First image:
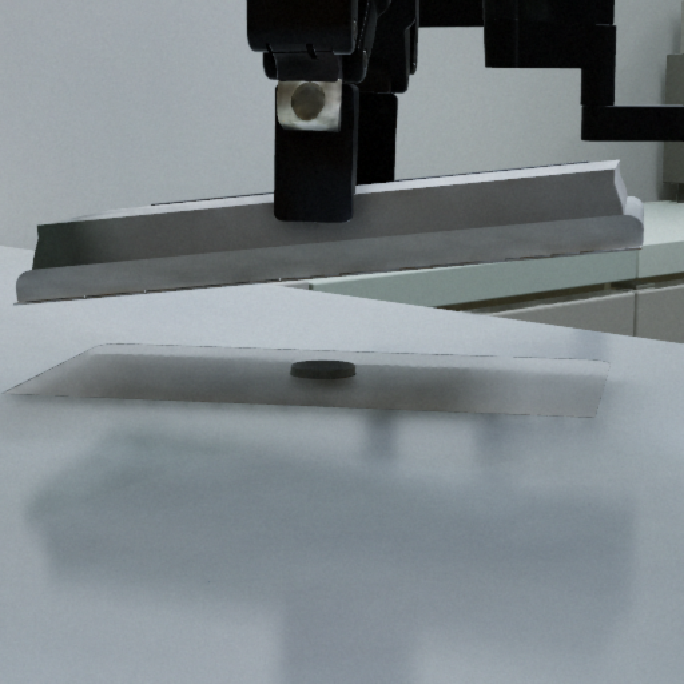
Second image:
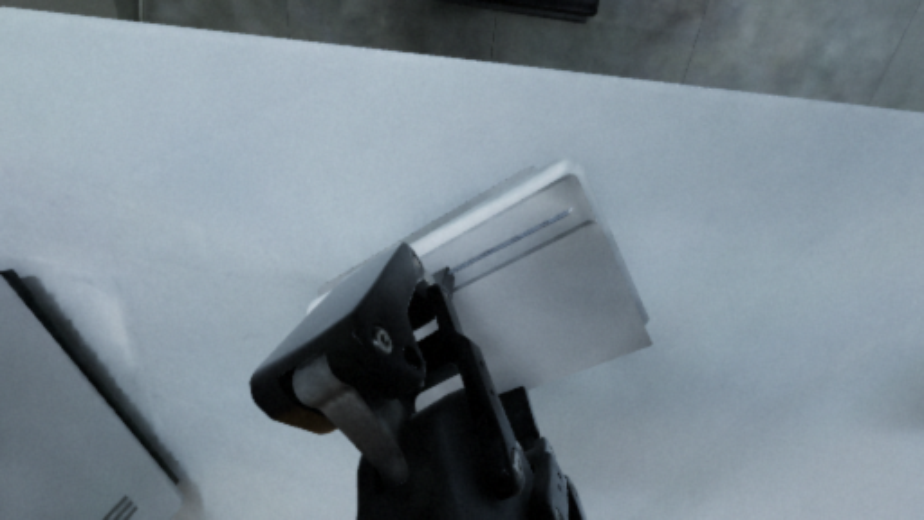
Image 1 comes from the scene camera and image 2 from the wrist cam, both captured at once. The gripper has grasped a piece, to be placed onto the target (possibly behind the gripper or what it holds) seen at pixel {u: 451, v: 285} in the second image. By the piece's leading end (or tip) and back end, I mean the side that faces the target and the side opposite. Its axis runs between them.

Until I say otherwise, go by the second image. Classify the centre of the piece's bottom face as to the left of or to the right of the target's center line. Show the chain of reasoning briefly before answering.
Leading end at (465, 309), target at (451, 285)
Gap along the axis ≈ 36.5 mm
Pushed straight on, it lands at (465, 283)
Its miss has a component of 13.9 px to the right
Scale that way ≈ 1.41 px/mm
Offset = 13.9 / 1.41 = 9.9 mm
Final answer: Right
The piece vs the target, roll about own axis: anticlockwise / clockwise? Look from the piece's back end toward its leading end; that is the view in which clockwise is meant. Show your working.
Across its leading end, its midline runs from (354, 362) to (613, 239)
Matched to the target, that would run from (351, 359) to (615, 243)
So it's rolled about 2° anticlockwise
Final answer: Anticlockwise
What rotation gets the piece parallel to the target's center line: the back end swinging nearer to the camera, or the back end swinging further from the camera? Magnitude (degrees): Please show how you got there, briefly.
If it were straight, the piece would be seen about 30° from end-on
It's seen about 32° from end-on
Its back end leans 32 - 30 = 2° further from the camera, so its leading end points nearer to the camera
Final answer: 2° nearer
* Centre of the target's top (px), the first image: (321, 376)
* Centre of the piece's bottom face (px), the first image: (348, 261)
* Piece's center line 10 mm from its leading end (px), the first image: (345, 228)
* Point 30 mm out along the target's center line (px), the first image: (321, 280)
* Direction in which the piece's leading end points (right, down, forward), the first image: [0.10, 0.99, 0.13]
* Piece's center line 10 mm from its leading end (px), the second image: (463, 318)
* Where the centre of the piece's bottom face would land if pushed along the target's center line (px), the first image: (348, 379)
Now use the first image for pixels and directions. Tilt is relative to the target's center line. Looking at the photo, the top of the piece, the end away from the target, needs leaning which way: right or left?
right
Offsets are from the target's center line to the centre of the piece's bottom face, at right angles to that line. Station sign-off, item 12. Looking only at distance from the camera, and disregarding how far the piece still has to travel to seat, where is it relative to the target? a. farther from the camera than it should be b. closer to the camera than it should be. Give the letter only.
b
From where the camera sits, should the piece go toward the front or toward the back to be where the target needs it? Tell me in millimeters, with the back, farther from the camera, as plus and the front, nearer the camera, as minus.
+5.7 mm
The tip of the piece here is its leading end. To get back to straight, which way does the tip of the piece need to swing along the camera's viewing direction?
Away from the camera
